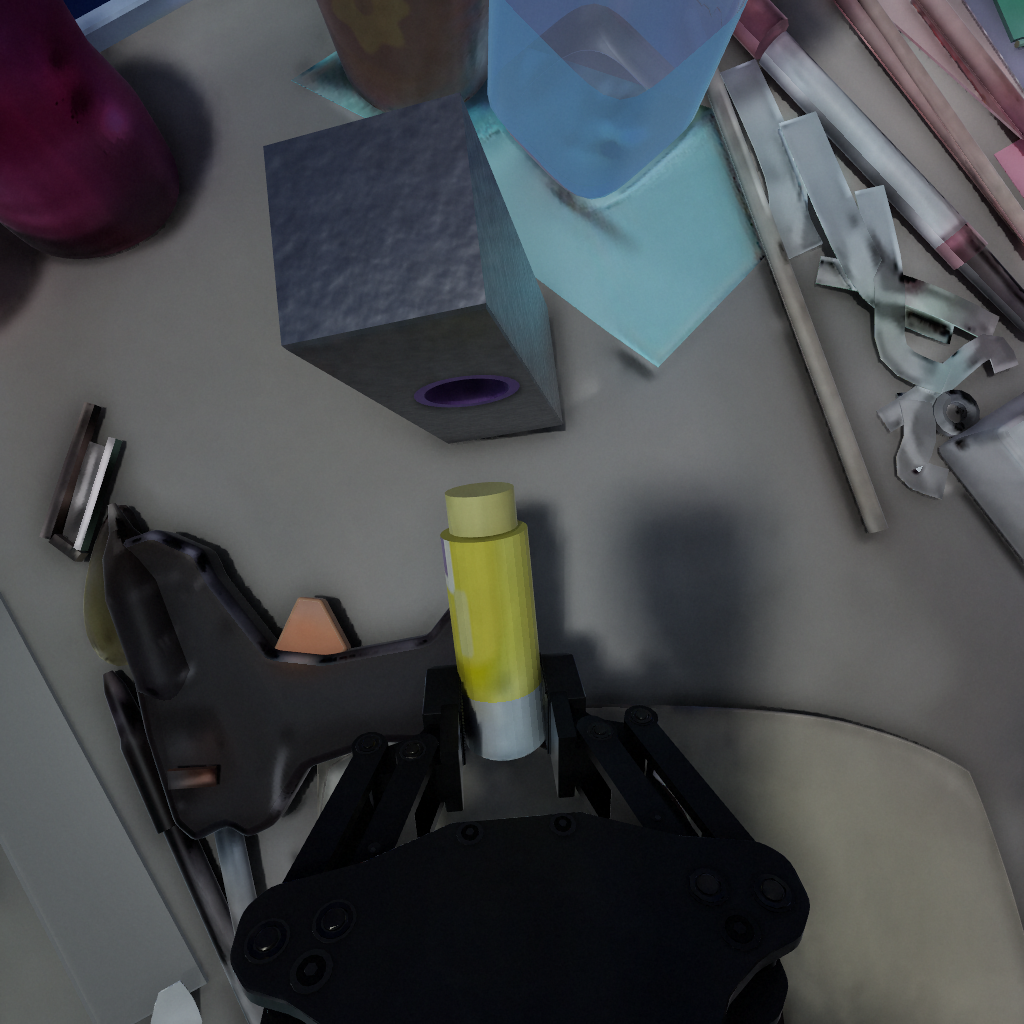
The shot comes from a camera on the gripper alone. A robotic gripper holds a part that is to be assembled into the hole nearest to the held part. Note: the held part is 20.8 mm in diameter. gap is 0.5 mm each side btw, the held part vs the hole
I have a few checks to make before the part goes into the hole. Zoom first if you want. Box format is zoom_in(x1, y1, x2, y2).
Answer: zoom_in(200, 250, 770, 820)
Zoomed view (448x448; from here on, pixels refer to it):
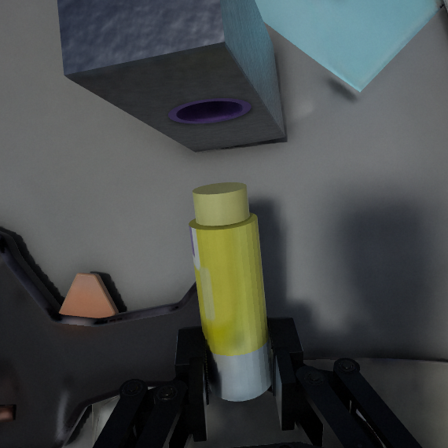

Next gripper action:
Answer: Swing the part's tail end 19° to the near side, pivoting on its leading end. Shift the part 10.8 mm to the far side. Then guide it straight in.

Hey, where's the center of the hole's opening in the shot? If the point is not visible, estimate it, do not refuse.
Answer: [209, 111]

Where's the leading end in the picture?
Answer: [219, 188]

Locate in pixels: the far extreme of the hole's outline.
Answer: [211, 120]

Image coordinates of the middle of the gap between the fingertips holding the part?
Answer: [236, 334]

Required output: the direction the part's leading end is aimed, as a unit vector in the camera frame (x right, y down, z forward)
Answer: [-0.10, -0.97, -0.23]

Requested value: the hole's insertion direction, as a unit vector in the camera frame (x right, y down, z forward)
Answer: [-0.12, -0.99, 0.10]

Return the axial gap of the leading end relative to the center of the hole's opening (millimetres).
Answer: 26.5 mm

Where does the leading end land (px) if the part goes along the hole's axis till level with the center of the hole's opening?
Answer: [209, 101]

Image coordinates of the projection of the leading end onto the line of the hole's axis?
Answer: [219, 192]

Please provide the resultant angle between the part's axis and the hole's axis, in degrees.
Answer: 19°
